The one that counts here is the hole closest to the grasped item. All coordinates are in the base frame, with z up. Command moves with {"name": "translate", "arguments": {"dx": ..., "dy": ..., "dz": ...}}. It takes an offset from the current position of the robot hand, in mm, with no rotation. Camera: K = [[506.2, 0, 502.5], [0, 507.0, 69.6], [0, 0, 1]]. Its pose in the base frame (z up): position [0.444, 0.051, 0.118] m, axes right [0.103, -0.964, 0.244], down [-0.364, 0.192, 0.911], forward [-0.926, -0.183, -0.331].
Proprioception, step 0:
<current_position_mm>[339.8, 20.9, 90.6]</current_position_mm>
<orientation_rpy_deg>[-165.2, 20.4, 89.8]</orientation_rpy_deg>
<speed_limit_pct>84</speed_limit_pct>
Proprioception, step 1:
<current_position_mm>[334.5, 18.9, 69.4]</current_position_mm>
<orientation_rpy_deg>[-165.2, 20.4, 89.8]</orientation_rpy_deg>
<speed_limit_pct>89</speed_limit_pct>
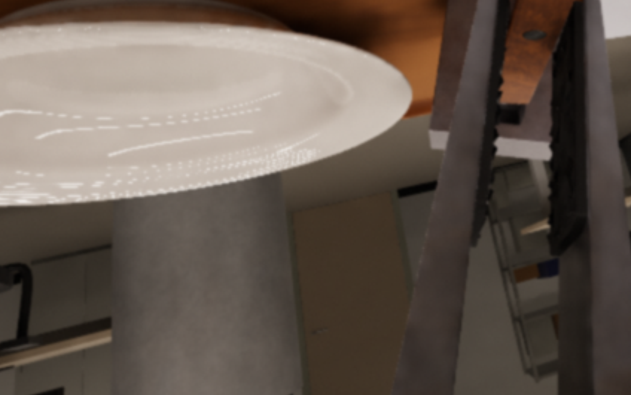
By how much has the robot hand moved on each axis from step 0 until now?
[-5.3, -2.0, -21.2]

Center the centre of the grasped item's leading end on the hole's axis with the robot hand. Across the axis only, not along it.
{"name": "translate", "arguments": {"dx": 0.0, "dy": -0.8, "dz": -2.3}}
